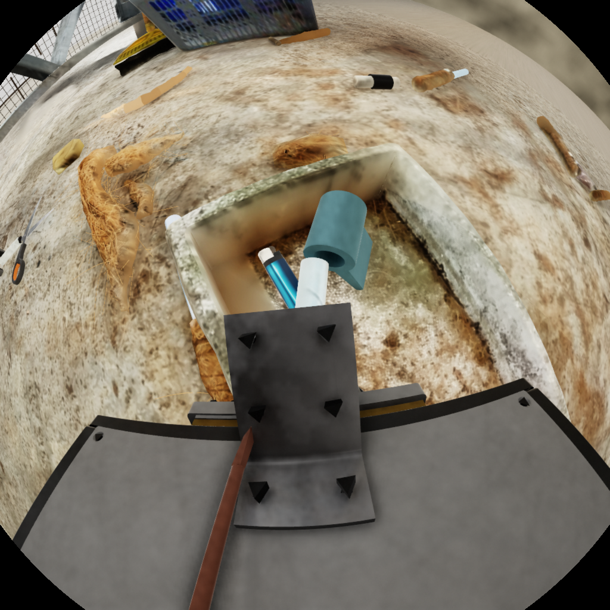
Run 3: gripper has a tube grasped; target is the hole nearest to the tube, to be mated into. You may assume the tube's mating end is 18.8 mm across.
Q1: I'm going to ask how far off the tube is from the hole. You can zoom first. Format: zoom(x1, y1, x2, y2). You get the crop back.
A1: zoom(280, 230, 380, 330)
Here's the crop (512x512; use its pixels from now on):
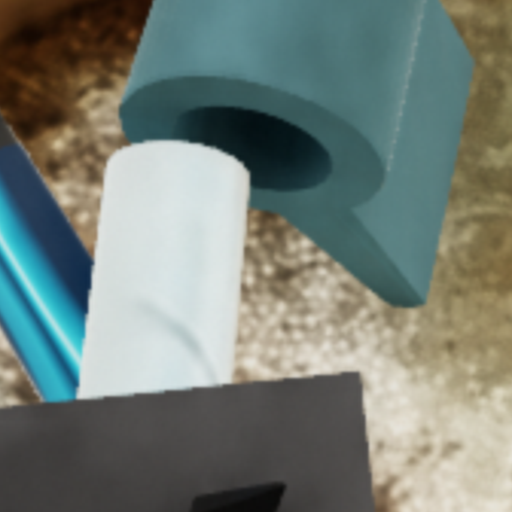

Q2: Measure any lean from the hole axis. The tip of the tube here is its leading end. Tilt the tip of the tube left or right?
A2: Right

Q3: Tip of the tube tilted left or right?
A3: Left

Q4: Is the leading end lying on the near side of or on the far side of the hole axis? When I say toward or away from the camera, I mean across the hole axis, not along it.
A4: Far side

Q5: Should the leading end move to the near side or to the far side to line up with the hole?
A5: Near side

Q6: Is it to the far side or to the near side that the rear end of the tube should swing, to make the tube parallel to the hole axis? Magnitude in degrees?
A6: 0 deg

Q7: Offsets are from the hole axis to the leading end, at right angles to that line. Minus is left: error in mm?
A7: -8 mm

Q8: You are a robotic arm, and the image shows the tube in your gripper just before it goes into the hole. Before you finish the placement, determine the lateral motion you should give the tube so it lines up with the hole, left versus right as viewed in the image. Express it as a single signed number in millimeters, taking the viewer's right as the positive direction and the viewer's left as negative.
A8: +8 mm
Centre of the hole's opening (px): [250, 150]
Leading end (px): [178, 171]
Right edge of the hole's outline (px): [331, 174]
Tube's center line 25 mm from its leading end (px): [159, 352]
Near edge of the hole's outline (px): [263, 112]
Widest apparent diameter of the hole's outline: 168 px
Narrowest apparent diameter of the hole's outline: 75 px
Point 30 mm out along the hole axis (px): [192, 362]
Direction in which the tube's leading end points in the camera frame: [0.11, -0.96, 0.26]
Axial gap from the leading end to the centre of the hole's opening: 4 mm
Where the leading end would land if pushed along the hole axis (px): [186, 145]
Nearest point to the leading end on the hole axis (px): [243, 177]
